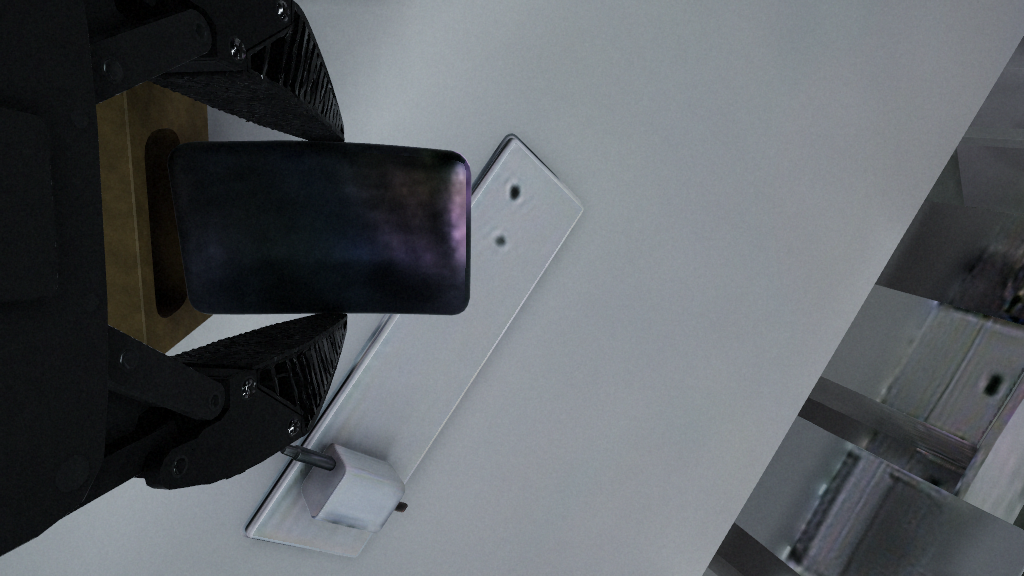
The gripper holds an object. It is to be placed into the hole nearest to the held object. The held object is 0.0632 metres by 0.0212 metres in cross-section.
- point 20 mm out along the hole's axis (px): (227,230)
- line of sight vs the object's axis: 62 deg

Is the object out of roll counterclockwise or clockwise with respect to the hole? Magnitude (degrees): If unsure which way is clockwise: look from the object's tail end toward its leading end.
clockwise, 1 deg

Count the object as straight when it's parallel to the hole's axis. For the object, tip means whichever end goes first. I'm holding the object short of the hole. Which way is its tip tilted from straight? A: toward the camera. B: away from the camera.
B

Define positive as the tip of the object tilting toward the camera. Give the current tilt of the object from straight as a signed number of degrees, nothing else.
-4
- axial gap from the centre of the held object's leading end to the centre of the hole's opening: 5 mm
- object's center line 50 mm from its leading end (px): (323,230)
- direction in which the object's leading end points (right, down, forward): [-1.00, -0.02, -0.07]
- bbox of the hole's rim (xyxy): [144, 127, 188, 317]
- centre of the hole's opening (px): (168,225)
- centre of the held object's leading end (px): (182,227)
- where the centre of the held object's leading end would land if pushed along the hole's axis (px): (168,226)

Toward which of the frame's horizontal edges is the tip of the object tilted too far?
Toward the bottom edge

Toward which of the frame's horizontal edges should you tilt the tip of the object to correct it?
Toward the top edge

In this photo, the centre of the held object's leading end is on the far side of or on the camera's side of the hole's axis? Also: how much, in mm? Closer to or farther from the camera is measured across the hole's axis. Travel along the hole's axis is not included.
0 mm
